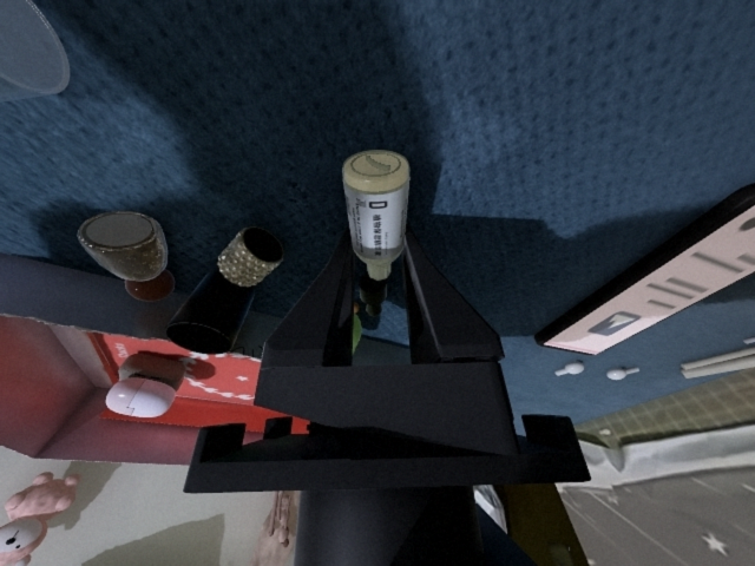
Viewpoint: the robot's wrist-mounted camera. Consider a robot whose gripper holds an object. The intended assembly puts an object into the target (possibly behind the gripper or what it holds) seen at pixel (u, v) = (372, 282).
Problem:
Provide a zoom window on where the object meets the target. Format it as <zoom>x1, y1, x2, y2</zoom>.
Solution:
<zoom>320, 190, 460, 330</zoom>
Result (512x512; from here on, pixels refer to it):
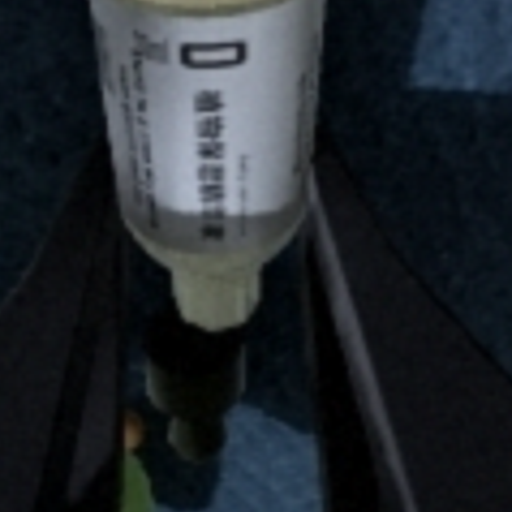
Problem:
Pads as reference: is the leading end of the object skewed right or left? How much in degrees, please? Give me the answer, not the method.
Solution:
Right, 0.3°
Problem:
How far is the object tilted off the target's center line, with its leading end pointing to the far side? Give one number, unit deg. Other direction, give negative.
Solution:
7.3
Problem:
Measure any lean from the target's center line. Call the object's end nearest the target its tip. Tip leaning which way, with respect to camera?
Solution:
Away from the camera.
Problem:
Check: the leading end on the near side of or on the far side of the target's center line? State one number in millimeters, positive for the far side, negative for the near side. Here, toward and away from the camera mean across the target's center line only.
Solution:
-2
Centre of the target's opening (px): (193, 339)
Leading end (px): (216, 298)
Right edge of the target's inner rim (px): (236, 337)
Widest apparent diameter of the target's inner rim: 87 px
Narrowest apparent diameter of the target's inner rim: 60 px
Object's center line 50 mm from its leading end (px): (208, 25)
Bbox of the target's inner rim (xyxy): [149, 310, 236, 370]
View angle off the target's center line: 46.1°
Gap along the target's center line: 12 mm
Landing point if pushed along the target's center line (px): (218, 347)
